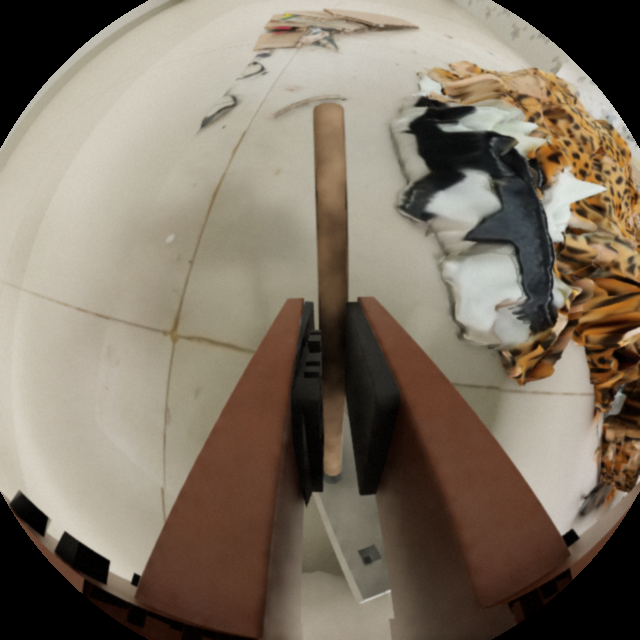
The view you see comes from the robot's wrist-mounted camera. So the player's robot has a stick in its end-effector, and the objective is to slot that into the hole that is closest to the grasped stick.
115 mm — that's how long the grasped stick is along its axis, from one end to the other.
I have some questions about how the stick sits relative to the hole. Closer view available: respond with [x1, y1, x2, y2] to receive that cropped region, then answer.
[270, 400, 370, 500]
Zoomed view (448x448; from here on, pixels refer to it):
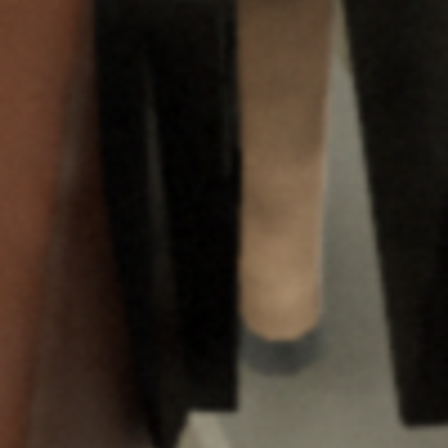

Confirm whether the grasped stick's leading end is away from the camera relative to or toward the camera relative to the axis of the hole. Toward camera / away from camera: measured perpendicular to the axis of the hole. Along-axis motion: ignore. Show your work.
Leading end at [280, 307], hole at [280, 336]
Gap along the axis ≈ 9.1 mm
Pushed straight in, it lands at [281, 358]
Its miss has a component of 22.0 px toward the camera
Scale that way ≈ 8.56 px/mm
Offset = 22.0 / 8.56 = 2.6 mm
=> Toward

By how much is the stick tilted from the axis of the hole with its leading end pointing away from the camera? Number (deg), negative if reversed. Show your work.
If it were straight, the stick would be seen about 34° from end-on
It's seen about 35° from end-on
Its rear end leans 35 - 34 = 1° away from the camera, so its leading end points toward the camera
=> -1

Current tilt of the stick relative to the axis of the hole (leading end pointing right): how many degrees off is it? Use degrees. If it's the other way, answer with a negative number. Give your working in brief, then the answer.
Leading end at [280, 307]
30 mm back along its center line: [281, 64]
If it were straight, that would be at [275, 71]
The difference has a component of 6.6 px right
At about 14.33 px/mm, that's 6.6 / 14.33 = 0.5 mm
Its rear end leans asin(0.5 / 30) = 1° that way, so its leading end points left
=> -1

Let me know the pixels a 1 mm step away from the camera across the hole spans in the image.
8.5

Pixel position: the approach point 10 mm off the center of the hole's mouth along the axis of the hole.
[279, 279]

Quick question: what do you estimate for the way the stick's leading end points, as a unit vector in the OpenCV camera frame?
[0.03, 0.93, 0.36]

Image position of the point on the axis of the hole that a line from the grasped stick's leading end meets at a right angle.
[279, 284]

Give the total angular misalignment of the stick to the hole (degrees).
2 degrees
